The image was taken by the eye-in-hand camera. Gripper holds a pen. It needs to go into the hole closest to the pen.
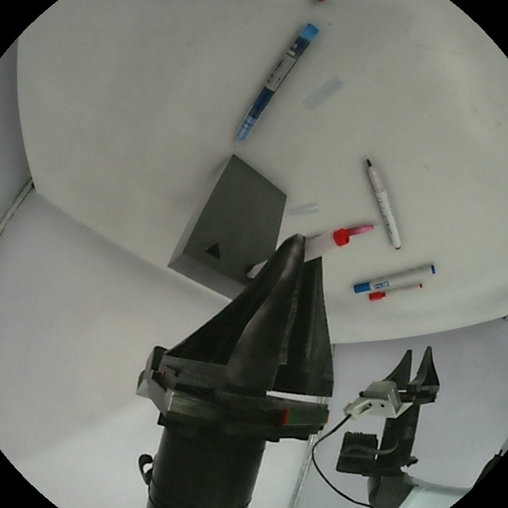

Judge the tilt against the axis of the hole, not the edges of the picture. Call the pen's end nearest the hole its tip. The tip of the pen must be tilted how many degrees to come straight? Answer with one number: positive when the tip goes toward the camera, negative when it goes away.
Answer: +3.4°
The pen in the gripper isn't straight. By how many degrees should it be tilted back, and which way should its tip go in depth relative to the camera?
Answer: 3.4°, tip toward the camera
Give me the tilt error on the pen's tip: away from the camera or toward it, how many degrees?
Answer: Away from the camera, 3.4°
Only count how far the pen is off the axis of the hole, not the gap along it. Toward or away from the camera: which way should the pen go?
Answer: Away from the camera
